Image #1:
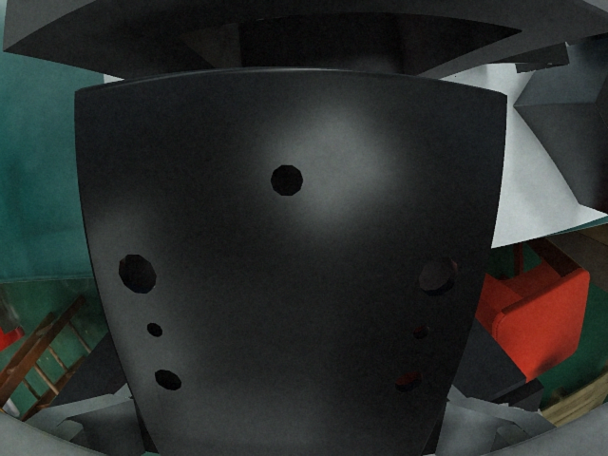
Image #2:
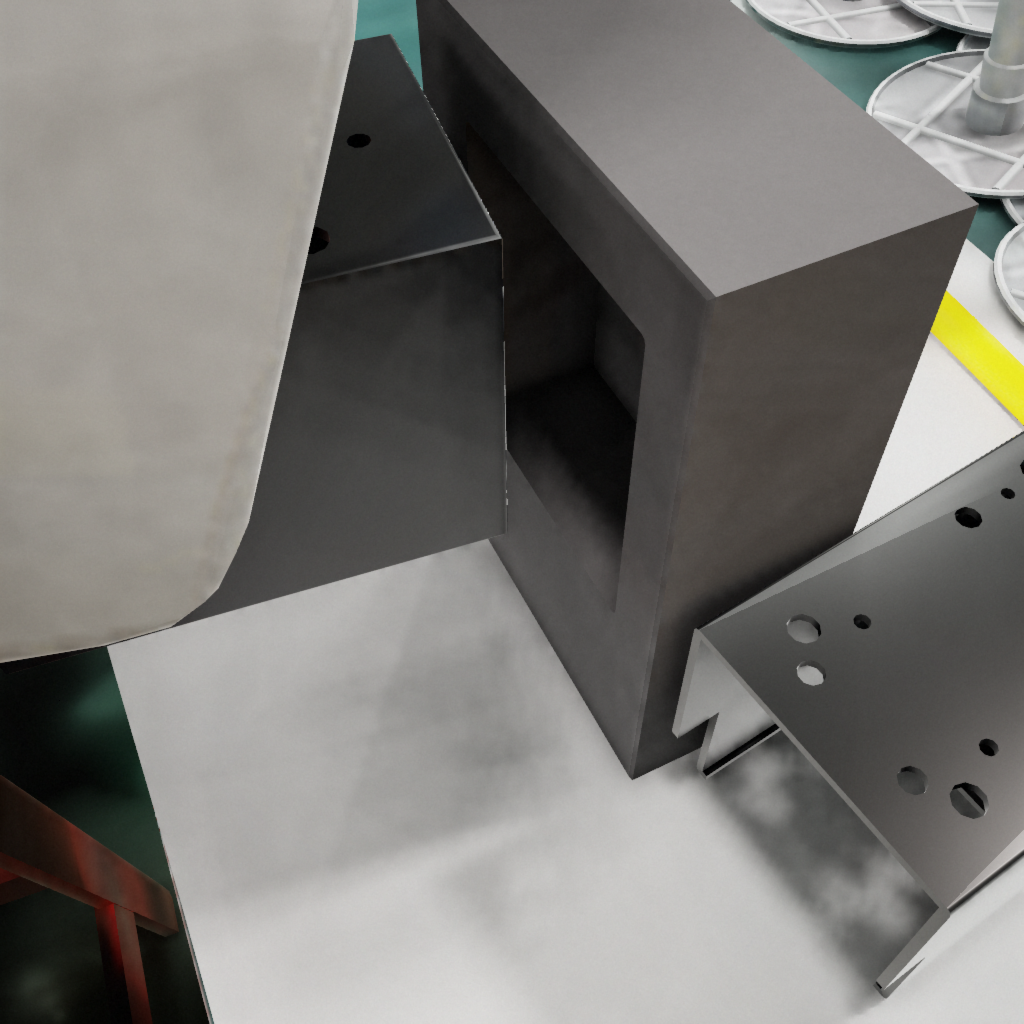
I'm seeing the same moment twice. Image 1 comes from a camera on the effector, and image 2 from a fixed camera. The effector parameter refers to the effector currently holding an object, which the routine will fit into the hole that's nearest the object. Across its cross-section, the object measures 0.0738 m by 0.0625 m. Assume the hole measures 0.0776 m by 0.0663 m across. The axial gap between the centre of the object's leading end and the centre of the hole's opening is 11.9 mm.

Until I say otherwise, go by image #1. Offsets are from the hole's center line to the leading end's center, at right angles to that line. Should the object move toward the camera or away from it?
away

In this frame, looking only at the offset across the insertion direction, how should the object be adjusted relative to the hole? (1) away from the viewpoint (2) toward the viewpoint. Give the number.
1

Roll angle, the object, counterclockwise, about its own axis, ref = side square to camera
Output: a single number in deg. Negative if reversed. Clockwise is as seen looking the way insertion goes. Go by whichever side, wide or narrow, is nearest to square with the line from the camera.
1

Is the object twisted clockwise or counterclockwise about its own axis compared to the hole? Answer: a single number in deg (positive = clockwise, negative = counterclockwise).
0

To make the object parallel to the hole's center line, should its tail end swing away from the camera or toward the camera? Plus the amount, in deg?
away, 1°

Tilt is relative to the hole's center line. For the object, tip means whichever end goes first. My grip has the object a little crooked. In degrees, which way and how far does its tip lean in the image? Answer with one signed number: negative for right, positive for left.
-7°
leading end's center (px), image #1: (291, 99)
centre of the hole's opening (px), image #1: (339, 61)
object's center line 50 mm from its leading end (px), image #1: (289, 294)
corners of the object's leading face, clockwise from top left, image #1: (71, 88), (511, 92), (379, 116), (205, 114)
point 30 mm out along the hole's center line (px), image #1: (349, 163)
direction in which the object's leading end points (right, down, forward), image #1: [0.02, -0.96, -0.28]
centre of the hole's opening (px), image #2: (544, 380)
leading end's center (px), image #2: (454, 295)
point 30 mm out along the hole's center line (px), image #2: (403, 431)
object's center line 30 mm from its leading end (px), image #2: (299, 332)
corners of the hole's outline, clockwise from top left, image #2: (465, 118), (645, 339), (614, 615), (479, 407)
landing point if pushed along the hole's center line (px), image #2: (510, 277)
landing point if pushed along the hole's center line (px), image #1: (286, 52)

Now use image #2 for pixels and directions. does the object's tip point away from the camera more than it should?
no

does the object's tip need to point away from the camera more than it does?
yes
